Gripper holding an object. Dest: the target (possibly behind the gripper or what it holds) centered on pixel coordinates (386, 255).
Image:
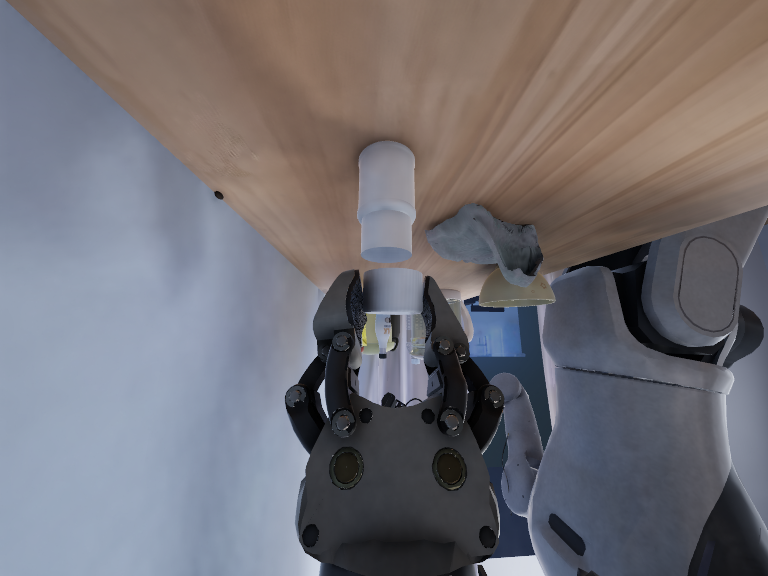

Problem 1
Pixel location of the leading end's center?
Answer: (392, 274)
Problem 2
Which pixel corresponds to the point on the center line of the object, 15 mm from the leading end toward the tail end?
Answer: (392, 298)
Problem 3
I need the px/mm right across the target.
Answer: 1.6
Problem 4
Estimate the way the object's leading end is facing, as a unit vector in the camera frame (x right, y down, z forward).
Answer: [0.02, -0.99, 0.16]
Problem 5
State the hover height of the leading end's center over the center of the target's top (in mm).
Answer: 11.8
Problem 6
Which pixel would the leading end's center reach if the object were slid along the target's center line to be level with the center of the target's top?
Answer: (392, 256)
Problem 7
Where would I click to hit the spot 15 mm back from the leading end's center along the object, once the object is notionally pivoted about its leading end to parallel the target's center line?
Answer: (392, 298)
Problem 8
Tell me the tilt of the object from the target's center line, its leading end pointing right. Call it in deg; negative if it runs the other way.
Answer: 0.6
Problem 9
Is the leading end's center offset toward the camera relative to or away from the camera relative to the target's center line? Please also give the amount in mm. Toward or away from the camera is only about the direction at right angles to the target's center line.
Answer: 1.8 mm away
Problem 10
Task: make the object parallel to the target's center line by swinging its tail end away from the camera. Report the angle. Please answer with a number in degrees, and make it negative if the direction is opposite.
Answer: -1.3
